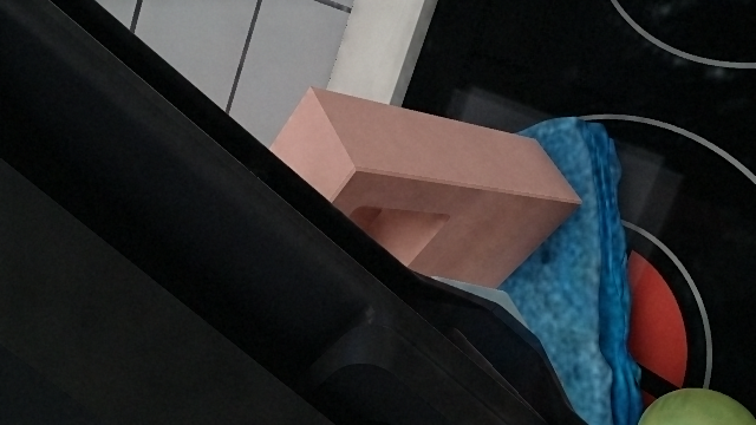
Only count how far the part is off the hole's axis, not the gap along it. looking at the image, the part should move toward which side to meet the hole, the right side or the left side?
the left side
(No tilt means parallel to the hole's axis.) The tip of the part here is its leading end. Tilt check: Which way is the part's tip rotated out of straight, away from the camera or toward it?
The tip is rotated 5° away from the camera.
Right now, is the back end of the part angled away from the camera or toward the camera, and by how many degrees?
Toward the camera, 5 degrees
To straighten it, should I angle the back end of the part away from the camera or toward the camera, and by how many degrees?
Away from the camera, 5 degrees
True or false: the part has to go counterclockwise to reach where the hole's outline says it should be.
True.
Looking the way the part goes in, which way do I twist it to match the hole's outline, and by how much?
Counterclockwise, 6°
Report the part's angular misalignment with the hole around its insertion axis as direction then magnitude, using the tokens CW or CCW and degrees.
CW 6
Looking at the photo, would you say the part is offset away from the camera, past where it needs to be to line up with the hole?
Yes
